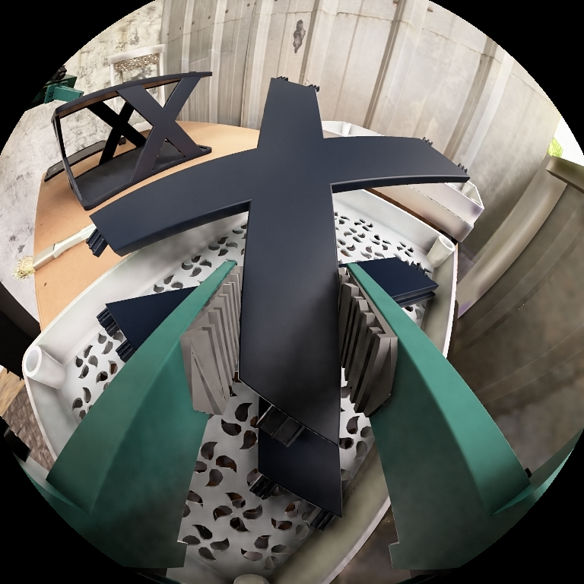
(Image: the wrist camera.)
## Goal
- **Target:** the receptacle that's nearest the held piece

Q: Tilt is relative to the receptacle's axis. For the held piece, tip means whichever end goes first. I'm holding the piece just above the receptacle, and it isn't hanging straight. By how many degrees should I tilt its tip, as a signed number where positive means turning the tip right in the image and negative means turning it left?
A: -3°
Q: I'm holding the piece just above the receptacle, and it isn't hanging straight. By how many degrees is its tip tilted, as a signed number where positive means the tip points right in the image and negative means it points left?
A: 3°
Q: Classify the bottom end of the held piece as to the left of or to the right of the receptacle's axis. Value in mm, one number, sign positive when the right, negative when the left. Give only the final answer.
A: -10
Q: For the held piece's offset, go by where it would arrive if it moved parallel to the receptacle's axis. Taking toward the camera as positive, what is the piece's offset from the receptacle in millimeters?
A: -28 mm
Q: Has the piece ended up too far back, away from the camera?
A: Yes
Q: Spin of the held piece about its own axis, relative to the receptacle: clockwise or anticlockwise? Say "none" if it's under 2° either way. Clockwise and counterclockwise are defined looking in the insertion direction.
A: none
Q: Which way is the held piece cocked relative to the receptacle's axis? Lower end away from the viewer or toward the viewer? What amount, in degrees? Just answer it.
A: Away, 24°
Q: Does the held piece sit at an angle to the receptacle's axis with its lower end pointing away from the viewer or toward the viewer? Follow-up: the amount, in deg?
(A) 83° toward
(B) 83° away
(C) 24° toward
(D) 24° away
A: D
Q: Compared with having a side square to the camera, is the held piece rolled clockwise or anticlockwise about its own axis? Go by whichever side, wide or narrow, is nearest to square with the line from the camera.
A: Clockwise
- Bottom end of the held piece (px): (290, 174)
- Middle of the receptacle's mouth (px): (293, 283)
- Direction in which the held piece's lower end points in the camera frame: [-0.03, 0.24, 0.97]
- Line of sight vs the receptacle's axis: 41°
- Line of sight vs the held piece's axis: 44°
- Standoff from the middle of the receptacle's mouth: 42 mm
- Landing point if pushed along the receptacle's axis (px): (281, 243)
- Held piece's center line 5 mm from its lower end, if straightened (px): (292, 164)
